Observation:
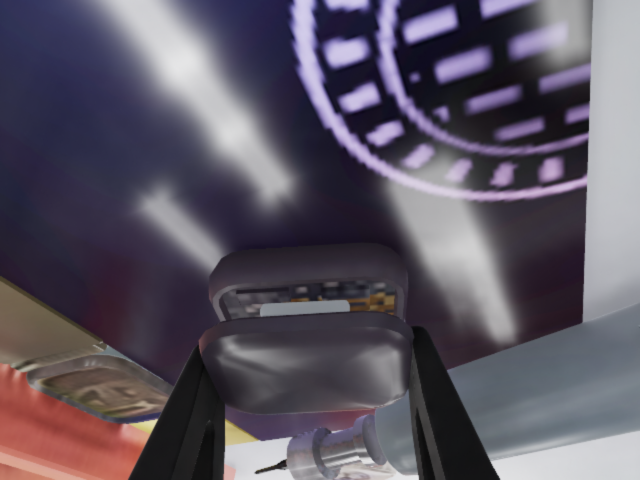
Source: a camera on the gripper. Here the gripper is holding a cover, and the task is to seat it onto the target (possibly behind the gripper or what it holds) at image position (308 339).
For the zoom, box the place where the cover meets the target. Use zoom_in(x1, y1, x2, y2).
zoom_in(110, 150, 440, 480)
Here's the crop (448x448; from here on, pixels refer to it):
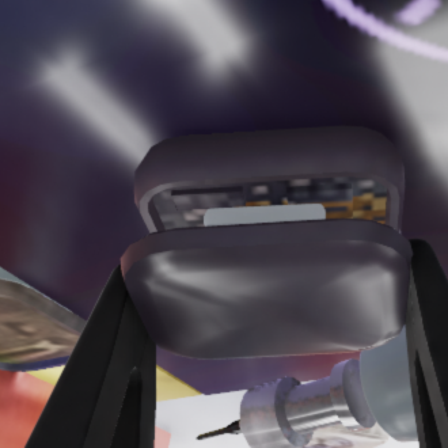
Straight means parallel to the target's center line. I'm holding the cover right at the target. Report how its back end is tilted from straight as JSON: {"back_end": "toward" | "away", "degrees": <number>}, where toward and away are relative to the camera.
{"back_end": "toward", "degrees": 5}
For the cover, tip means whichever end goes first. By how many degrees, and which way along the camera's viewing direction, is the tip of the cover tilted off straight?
5° away from the camera
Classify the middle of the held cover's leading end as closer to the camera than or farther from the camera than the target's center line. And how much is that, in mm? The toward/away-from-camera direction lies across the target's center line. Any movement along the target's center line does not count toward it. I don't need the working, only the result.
8.7 mm closer
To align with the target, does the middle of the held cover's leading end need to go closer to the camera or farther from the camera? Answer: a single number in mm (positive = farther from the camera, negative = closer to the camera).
8.7
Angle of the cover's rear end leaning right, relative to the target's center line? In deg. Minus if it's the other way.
0
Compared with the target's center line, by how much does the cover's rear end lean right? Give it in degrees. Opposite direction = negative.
0
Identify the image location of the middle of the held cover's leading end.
[271, 287]
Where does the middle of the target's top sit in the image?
[269, 256]
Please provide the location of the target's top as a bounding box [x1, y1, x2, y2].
[201, 218, 329, 288]
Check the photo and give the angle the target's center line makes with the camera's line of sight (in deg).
63
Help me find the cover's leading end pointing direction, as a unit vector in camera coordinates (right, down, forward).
[-0.02, -0.72, 0.69]
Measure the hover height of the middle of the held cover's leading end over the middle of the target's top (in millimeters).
9.8
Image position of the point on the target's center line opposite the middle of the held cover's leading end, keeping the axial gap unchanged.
[269, 310]
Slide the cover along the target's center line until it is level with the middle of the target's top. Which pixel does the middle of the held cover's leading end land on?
[271, 232]
